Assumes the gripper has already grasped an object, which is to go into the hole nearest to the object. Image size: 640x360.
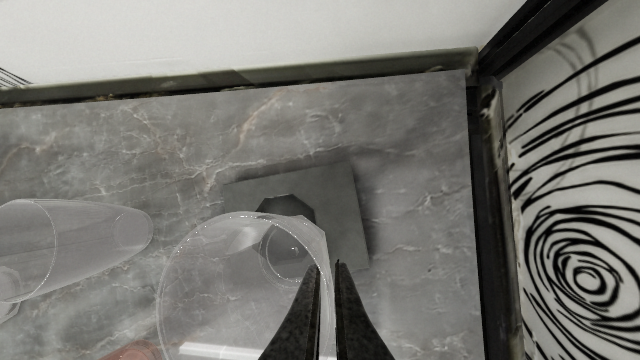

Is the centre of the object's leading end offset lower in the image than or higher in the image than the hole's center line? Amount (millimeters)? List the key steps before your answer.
Leading end at (293, 251), hole at (282, 229)
Gap along the axis ≈ 1.4 mm
Pushed straight in, it lands at (294, 250)
Its miss has a component of 21.1 px toward the bottom of the picture
Scale that way ≈ 1.1 px/mm
Offset = 21.1 / 1.1 = 19.2 mm
So: Lower, 19.2 mm

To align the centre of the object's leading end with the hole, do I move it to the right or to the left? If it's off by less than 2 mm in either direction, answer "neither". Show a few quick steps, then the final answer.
Leading end at (293, 251), hole at (282, 229)
Gap along the axis ≈ 1.4 mm
Pushed straight in, it lands at (294, 250)
Its miss has a component of 11.8 px to the right
Scale that way ≈ 1.04 px/mm
Offset = 11.8 / 1.04 = 11.3 mm
So: Left

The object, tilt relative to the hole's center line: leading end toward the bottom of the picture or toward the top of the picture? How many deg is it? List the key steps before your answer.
Leading end at (293, 251)
50 mm back along its center line: (274, 271)
If it were straight, that would be at (274, 272)
The difference has a component of 0.3 px toward the top of the picture
At about 1.6 px/mm, that's 0.3 / 1.6 = 0.2 mm
Its rear end leans asin(0.2 / 50) = 0° that way
So: 0°

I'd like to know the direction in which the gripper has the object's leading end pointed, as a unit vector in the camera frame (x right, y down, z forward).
[0.12, 0.10, 0.99]

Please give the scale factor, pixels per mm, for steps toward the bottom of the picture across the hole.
1.1

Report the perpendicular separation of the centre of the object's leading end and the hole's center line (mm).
22.3 mm
